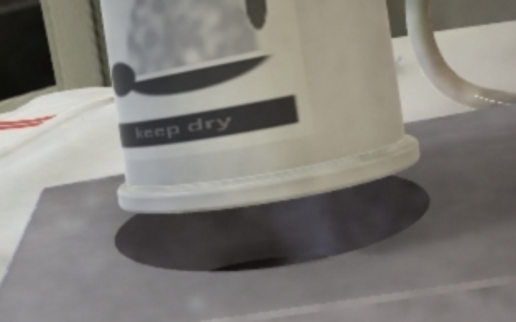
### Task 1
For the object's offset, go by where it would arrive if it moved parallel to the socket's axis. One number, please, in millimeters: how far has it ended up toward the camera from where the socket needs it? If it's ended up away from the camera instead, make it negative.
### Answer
+3.1 mm
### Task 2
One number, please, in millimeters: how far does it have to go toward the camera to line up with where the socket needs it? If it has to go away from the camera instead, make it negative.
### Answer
-3.1 mm
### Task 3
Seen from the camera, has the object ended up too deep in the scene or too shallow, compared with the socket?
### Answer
Too shallow
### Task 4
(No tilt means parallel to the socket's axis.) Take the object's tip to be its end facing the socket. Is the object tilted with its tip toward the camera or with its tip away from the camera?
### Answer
It's tilted 8° with its tip toward the camera.
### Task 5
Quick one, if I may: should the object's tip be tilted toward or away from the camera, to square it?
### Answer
Away
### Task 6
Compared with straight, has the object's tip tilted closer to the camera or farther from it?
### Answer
Closer to the camera.
